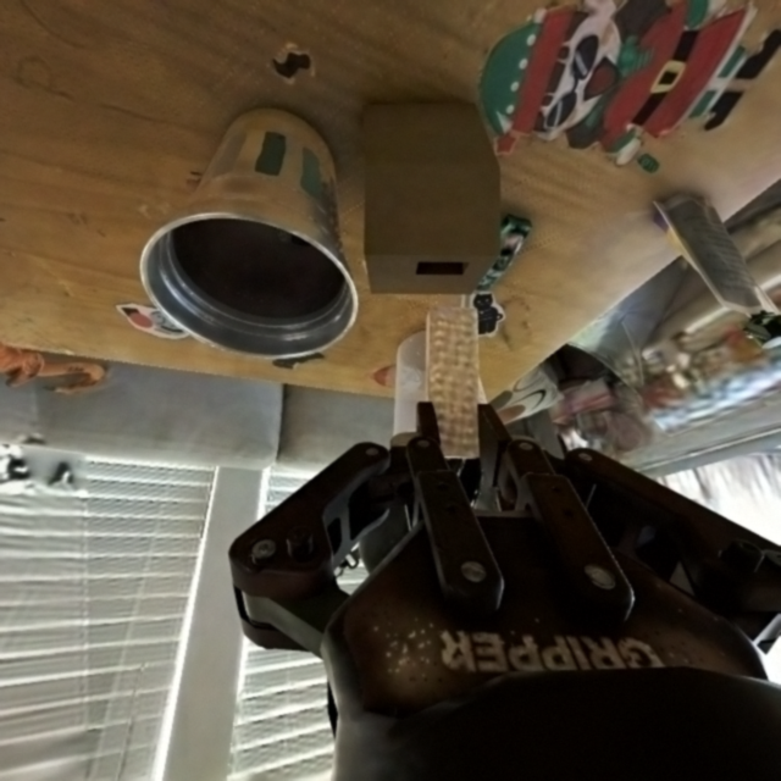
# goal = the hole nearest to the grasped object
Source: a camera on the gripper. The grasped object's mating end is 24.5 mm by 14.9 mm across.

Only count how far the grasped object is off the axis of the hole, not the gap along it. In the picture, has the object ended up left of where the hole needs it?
No

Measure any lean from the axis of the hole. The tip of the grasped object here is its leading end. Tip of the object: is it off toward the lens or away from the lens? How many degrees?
Away from the lens, 10°

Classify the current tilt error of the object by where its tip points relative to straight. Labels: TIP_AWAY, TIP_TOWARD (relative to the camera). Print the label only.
TIP_AWAY

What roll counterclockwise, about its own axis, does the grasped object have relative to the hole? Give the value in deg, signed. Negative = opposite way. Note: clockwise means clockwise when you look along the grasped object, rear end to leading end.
-1

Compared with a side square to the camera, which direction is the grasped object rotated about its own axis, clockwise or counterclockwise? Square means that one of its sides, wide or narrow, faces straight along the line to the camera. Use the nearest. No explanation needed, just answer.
Clockwise

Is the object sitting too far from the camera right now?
No

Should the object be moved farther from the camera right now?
Yes
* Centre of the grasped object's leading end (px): (451, 313)
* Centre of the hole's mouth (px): (441, 268)
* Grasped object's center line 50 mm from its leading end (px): (451, 406)
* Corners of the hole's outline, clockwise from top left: (418, 261), (469, 262), (462, 274), (415, 274)
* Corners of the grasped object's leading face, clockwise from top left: (429, 305), (477, 307), (470, 320), (426, 318)
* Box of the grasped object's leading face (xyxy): [426, 305, 477, 320]
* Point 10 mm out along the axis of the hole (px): (441, 286)
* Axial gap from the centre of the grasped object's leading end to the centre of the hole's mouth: 25.4 mm
